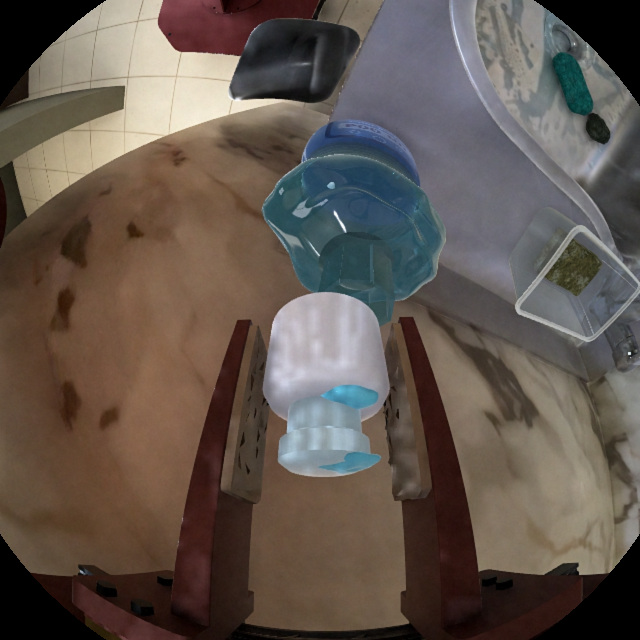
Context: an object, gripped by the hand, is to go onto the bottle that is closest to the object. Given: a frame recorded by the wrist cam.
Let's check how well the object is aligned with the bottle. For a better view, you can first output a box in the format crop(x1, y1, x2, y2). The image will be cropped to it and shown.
crop(140, 160, 480, 500)
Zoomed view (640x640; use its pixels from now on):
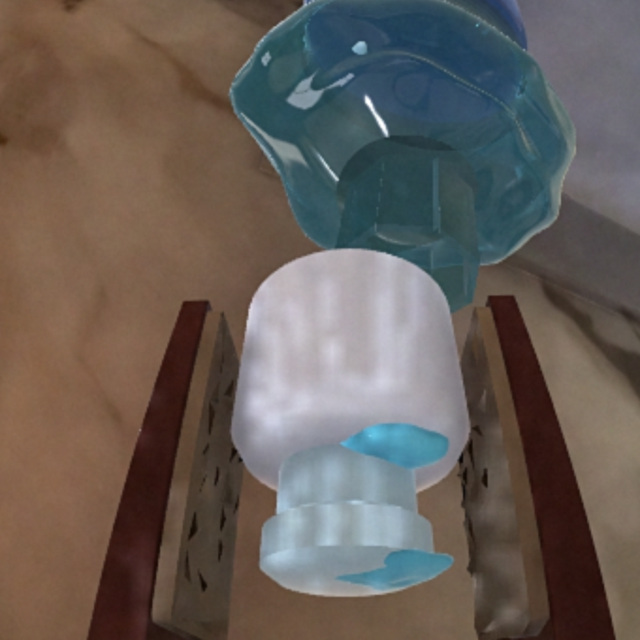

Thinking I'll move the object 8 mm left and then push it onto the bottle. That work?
Not yet. That move goes the wrong way. Tilt the object's back end 7° left and 5° away from the camera, pivoting on its leading end. Move the object 8 mm right. Then guide it straight on.

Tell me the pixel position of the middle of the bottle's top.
(405, 279)

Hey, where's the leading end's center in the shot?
(349, 328)

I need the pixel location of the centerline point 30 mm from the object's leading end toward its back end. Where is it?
(351, 515)

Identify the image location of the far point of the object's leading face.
(346, 388)

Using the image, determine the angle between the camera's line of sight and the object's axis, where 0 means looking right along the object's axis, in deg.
47°

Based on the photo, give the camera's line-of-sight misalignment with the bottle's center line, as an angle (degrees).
46°

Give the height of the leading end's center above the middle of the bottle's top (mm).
12 mm

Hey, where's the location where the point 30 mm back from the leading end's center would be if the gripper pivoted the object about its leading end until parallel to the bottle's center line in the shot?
(318, 519)

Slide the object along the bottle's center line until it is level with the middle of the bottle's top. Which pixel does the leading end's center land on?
(357, 272)
